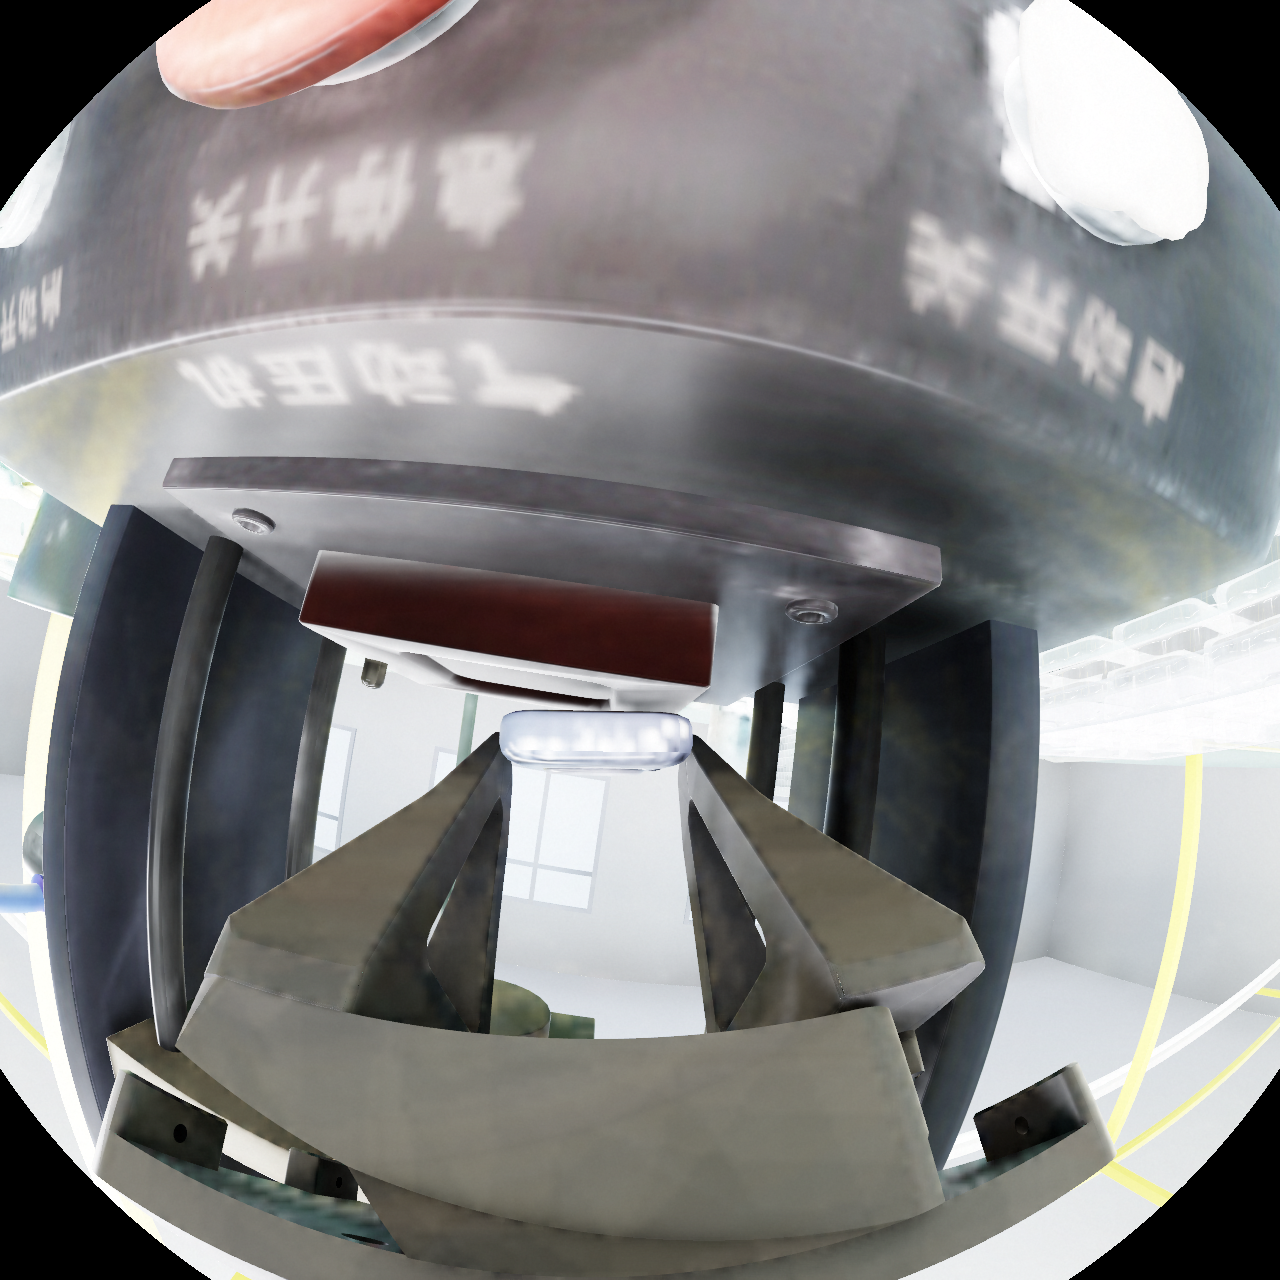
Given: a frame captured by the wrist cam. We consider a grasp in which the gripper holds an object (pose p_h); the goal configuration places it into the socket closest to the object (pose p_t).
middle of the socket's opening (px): (517, 686)
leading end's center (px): (594, 723)
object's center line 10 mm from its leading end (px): (594, 767)
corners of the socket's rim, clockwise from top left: (386, 647), (617, 685), (614, 713), (455, 686)
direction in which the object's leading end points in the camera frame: [0.00, -0.96, 0.28]
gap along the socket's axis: 6.3 mm
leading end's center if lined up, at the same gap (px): (513, 712)
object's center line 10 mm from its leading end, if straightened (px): (587, 767)
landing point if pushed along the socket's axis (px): (598, 696)
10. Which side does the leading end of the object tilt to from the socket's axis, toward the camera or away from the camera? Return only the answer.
away
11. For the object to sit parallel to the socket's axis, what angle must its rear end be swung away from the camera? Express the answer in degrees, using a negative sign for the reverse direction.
+3
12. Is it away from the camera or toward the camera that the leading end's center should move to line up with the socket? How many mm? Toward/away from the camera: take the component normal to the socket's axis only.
away, 8.2 mm
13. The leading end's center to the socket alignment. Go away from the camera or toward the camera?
away
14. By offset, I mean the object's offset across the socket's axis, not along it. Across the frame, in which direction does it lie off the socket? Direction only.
right
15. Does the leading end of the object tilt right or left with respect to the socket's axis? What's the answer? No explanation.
left
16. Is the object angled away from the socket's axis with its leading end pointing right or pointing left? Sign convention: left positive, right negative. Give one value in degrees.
+8
